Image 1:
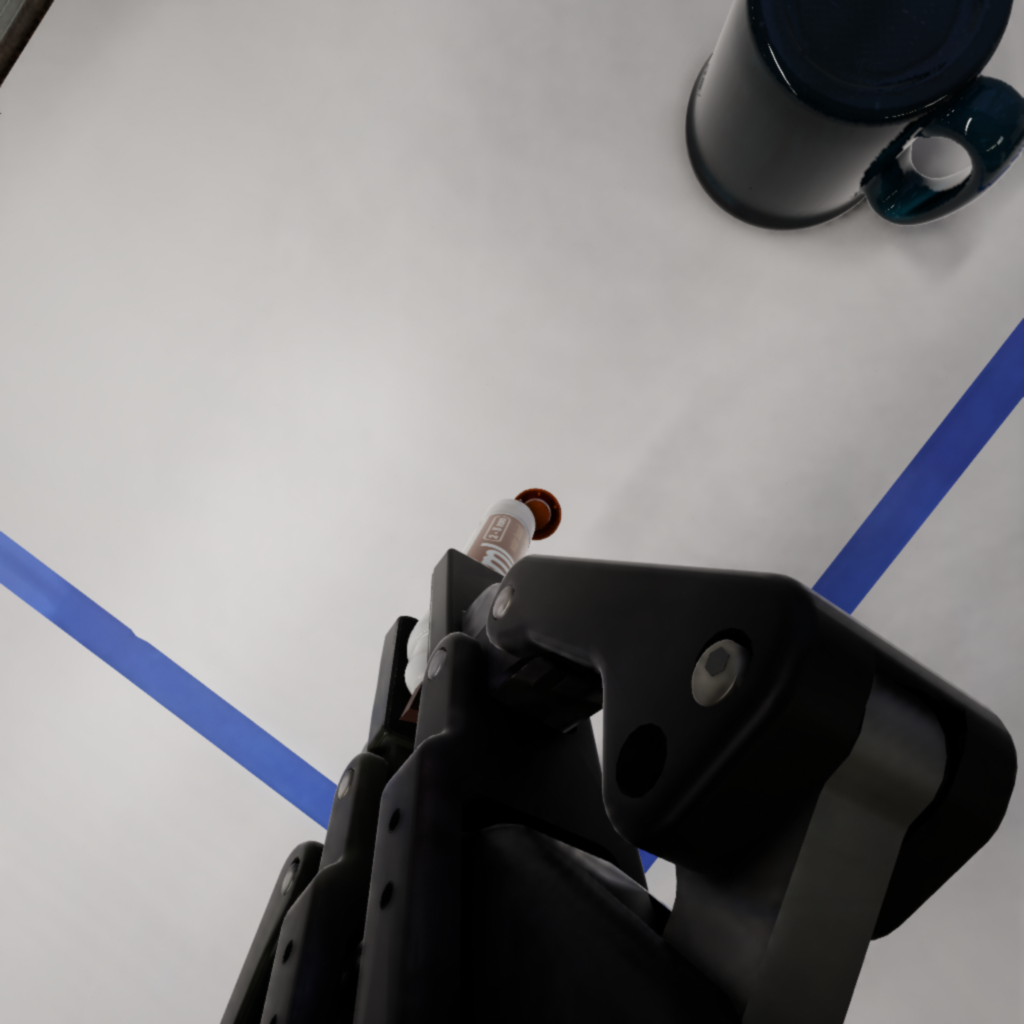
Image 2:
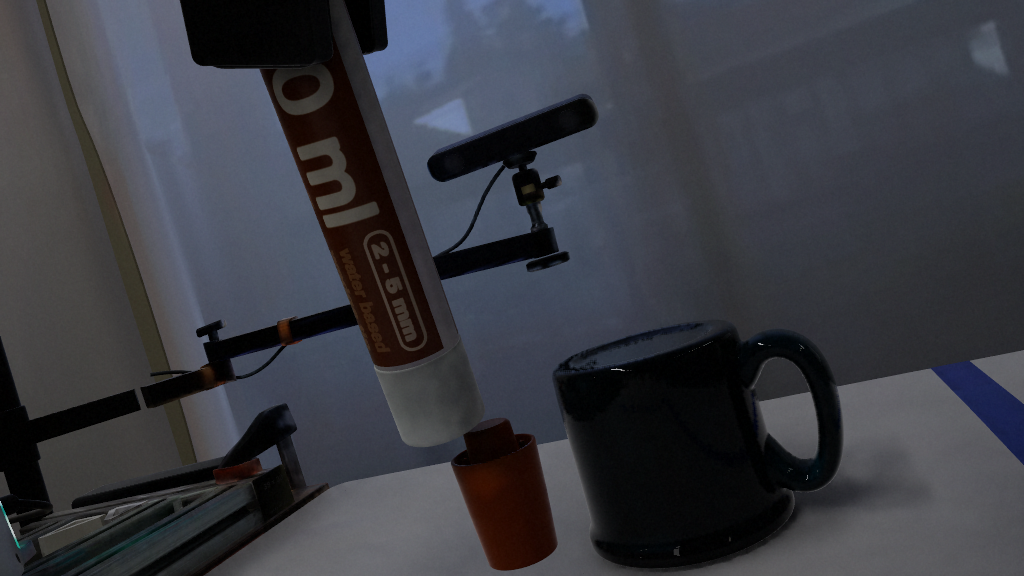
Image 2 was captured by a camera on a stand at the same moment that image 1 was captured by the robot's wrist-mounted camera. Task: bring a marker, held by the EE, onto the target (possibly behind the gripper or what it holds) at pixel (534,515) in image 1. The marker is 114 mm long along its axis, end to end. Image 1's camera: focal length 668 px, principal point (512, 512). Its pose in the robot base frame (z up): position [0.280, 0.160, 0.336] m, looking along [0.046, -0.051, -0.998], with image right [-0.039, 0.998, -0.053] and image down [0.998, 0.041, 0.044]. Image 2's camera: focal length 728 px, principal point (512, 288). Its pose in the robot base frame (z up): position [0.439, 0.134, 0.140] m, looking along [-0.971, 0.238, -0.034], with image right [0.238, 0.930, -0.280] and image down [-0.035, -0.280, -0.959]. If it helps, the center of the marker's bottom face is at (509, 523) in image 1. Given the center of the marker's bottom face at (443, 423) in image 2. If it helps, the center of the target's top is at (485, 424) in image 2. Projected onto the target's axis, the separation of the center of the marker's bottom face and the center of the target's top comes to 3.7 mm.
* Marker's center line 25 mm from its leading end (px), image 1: (497, 548)
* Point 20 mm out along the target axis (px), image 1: (533, 518)
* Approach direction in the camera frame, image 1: [0.05, -0.04, 1.00]
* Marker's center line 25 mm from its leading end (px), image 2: (402, 309)
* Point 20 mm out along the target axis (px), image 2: (457, 331)
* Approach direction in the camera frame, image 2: [0.28, 0.96, 0.03]
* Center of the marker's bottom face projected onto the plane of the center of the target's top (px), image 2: (449, 440)
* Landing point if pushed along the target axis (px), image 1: (510, 522)
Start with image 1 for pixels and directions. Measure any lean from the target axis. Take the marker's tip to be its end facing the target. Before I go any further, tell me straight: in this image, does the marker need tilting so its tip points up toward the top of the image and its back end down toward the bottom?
No
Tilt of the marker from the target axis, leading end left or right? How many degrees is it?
5 degrees right
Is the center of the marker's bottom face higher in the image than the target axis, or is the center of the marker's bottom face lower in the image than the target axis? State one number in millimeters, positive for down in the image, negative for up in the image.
+2.6
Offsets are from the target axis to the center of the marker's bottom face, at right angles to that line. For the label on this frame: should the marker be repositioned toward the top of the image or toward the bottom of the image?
Top
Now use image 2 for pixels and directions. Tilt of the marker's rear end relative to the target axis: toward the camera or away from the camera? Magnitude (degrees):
15 degrees toward
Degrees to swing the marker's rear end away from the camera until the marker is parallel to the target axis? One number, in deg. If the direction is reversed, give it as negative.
+15
